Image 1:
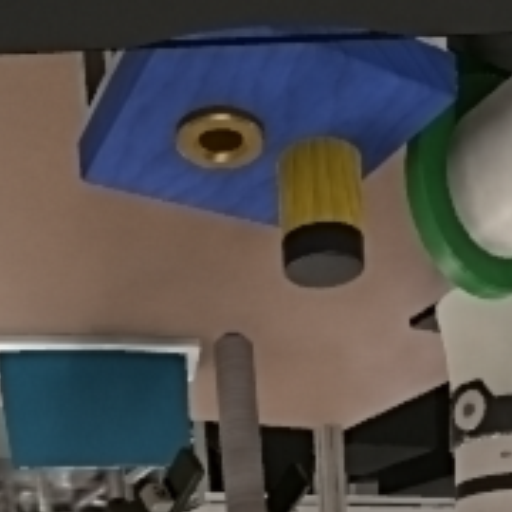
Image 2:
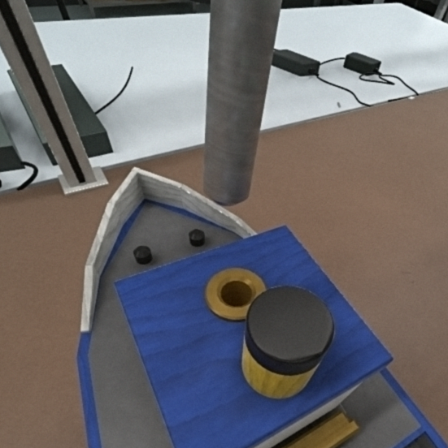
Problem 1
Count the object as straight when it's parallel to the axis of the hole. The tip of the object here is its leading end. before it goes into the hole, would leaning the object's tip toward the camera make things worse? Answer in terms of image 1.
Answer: no

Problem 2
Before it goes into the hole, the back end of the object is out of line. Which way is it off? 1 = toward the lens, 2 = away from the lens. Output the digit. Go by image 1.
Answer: 1

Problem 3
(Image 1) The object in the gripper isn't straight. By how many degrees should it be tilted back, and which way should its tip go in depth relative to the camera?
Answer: 8.4°, tip toward the camera

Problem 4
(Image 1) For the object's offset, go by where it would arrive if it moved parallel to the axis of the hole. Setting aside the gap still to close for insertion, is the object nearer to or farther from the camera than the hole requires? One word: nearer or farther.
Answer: farther

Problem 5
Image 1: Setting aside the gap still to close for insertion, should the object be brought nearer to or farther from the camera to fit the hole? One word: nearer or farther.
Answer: nearer

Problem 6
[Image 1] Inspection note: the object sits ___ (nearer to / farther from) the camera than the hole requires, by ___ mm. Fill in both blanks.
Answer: Farther from, 4 mm
